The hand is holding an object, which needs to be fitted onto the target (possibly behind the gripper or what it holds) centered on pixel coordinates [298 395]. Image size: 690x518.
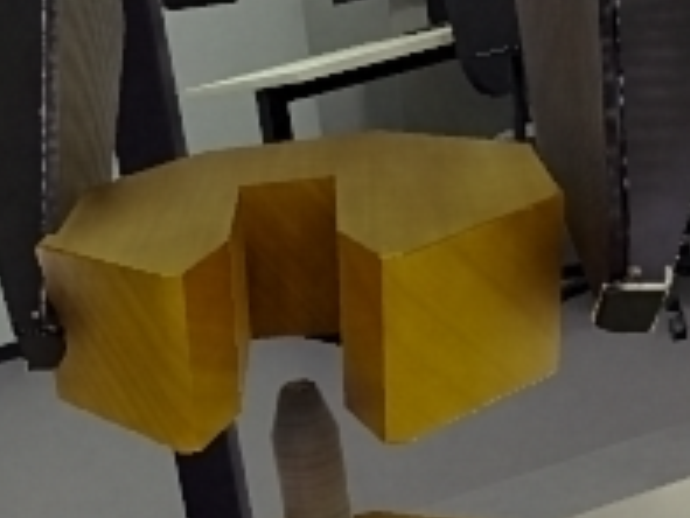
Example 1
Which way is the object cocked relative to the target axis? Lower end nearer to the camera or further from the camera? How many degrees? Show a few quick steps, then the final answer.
Lower end at (294, 352)
10 mm back along its center line: (288, 231)
If it were straight, that would be at (274, 229)
The difference has a component of 2.5 px nearer to the camera
At about 1.89 px/mm, that's 2.5 / 1.89 = 1.3 mm
Its top leans asin(1.3 / 10) = 7° that way, so its lower end points further from the camera
Final answer: 7 deg further
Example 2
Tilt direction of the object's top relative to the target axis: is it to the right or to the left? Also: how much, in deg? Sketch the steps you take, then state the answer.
Lower end at (294, 352)
10 mm back along its center line: (288, 231)
If it were straight, that would be at (274, 229)
The difference has a component of 12.7 px to the right
At about 13.5 px/mm, that's 12.7 / 13.5 = 0.9 mm
Its top leans asin(0.9 / 10) = 5° that way, so its lower end points to the left
Final answer: 5 deg right
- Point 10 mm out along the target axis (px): (279, 274)
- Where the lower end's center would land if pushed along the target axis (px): (301, 394)
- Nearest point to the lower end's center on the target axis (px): (292, 353)
